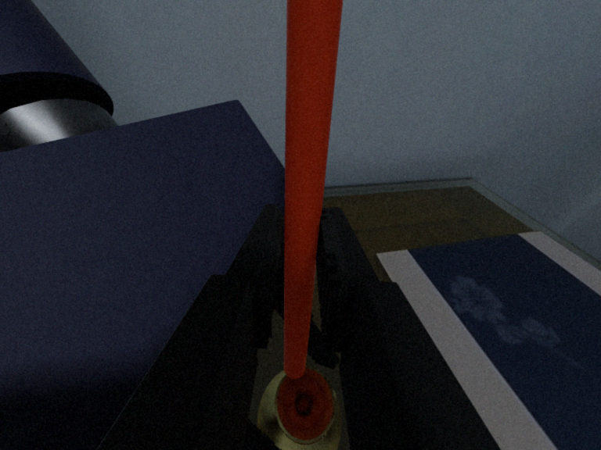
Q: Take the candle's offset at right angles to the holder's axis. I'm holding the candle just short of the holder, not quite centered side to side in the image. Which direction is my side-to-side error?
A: Leftward.
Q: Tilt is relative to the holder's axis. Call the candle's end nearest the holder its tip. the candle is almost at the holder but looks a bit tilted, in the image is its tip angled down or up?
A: its tip is angled down.
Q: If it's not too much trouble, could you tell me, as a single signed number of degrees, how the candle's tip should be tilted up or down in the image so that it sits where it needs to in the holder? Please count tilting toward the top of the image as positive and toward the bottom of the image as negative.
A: +11°
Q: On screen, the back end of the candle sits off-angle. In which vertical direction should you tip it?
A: Down
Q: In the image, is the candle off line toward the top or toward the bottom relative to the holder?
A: Toward the top
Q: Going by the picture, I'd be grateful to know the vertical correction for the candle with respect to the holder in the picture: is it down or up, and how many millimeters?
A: Down, 10.6 mm
